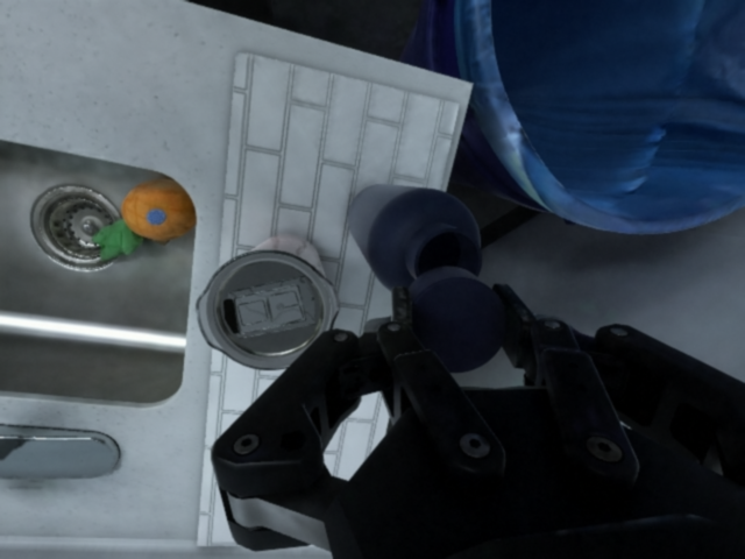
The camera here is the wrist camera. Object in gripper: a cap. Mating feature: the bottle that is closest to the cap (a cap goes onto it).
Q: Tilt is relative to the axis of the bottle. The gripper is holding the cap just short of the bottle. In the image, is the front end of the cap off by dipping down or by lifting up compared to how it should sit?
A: down
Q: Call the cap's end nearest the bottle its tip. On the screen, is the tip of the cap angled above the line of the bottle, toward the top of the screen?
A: No
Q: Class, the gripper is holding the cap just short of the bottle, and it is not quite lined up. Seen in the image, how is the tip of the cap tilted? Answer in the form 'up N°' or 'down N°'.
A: down 3°
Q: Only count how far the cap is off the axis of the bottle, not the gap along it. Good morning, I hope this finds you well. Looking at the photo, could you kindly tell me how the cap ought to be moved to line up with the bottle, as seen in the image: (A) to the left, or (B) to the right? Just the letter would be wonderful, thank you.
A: B
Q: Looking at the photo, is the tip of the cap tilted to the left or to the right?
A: To the right.
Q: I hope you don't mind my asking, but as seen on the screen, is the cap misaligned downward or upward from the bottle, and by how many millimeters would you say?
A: Downward, 19.0 mm
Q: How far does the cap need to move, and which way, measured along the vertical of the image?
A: 19.0 mm toward the top
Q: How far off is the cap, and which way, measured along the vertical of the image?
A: 19.0 mm toward the bottom
